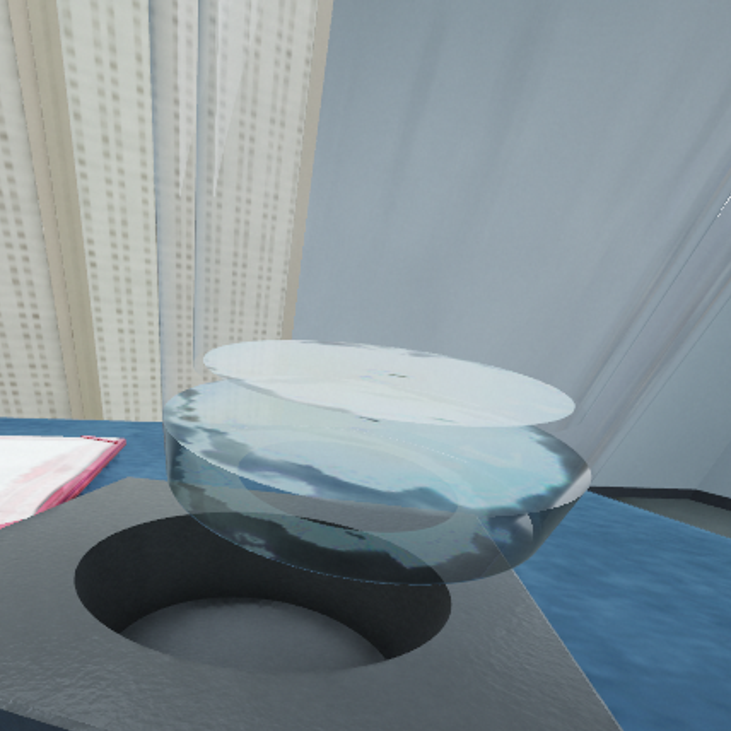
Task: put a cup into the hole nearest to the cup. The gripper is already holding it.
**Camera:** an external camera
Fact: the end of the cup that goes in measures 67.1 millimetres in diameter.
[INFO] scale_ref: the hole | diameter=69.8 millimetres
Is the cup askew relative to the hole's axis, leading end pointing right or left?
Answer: Left
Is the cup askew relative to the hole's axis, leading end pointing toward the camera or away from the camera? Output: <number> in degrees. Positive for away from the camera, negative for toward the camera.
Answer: 10
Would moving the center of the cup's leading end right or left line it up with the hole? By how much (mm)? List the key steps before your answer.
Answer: Leading end at x=342, y=482, hole at x=256, y=563
Gap along the axis ≈ 14.3 mm
Pushed straight in, it lands at x=327, y=555
Its miss has a component of 68.6 px right
Scale that way ≈ 4.96 px/mm
Offset = 68.6 / 4.96 = 13.8 mm
Answer: Left, 13.8 mm
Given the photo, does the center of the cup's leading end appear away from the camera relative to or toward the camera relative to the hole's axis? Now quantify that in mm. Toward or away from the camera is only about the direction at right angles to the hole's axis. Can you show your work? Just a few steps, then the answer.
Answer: Leading end at x=342, y=482, hole at x=256, y=563
Gap along the axis ≈ 14.3 mm
Pushed straight in, it lands at x=327, y=555
Its miss has a component of 15.8 px away from the camera
Scale that way ≈ 1.85 px/mm
Offset = 15.8 / 1.85 = 8.5 mm
Answer: Away, 8.5 mm
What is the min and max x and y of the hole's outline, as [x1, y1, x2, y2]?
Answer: [74, 512, 450, 672]
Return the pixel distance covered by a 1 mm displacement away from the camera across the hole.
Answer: 2.0
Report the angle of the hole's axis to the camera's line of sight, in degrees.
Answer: 68°
